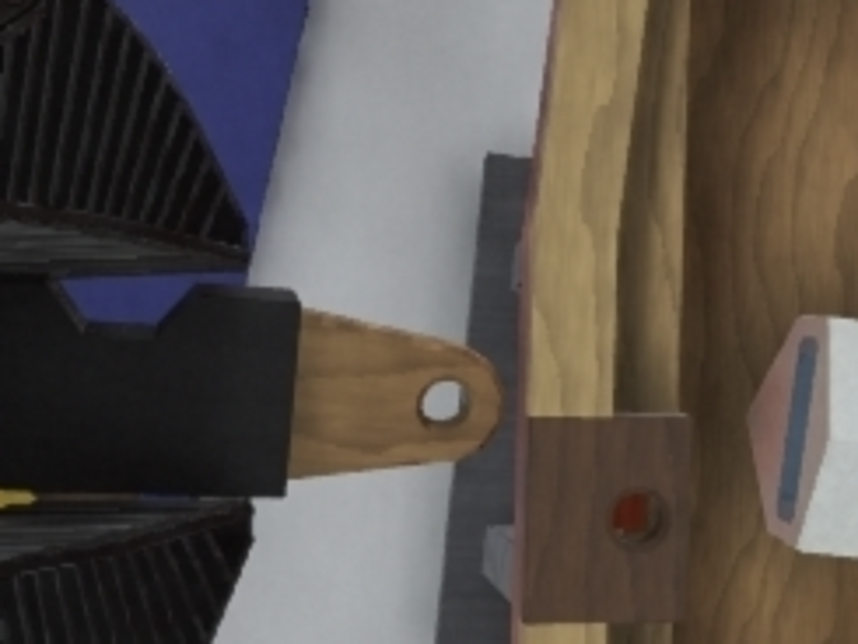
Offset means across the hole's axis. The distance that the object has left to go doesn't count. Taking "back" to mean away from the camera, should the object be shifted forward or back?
forward
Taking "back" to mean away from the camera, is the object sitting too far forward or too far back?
too far back
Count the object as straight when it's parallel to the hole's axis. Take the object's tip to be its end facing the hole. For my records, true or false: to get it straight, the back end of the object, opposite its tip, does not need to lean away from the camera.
False
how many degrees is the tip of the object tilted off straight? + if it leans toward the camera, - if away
-6.9°
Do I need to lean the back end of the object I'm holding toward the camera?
No.
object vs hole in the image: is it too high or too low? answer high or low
low
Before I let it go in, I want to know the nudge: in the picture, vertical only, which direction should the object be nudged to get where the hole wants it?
Up
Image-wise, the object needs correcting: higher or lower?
Higher
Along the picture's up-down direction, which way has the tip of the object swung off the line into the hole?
Upward
